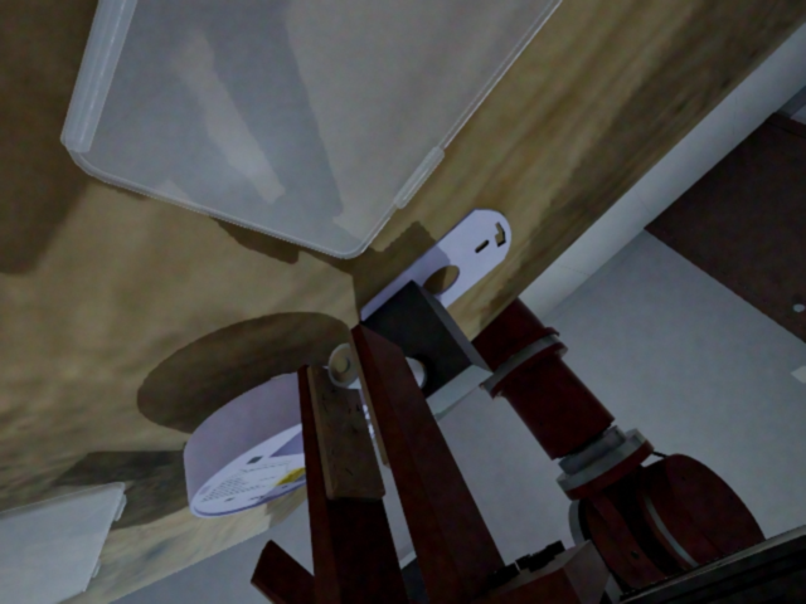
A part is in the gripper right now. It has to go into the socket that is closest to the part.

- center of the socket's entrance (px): x=419, y=370
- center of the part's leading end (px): x=413, y=375
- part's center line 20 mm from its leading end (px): x=389, y=371
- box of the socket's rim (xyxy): [404, 353, 434, 387]
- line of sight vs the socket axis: 25.2°
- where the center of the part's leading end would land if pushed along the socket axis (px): x=417, y=376
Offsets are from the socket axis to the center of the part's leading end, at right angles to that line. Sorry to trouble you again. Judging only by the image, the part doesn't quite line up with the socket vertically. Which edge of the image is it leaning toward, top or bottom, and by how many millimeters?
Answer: Bottom, 3 mm
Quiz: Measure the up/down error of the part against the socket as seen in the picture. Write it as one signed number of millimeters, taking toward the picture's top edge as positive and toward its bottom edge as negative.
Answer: -3 mm
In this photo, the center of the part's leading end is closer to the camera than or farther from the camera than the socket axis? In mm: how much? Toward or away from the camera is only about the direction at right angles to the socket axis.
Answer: 0 mm
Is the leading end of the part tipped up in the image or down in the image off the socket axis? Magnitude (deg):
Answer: 1.7° up
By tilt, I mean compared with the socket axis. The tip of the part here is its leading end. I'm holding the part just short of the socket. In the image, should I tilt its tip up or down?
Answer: Down
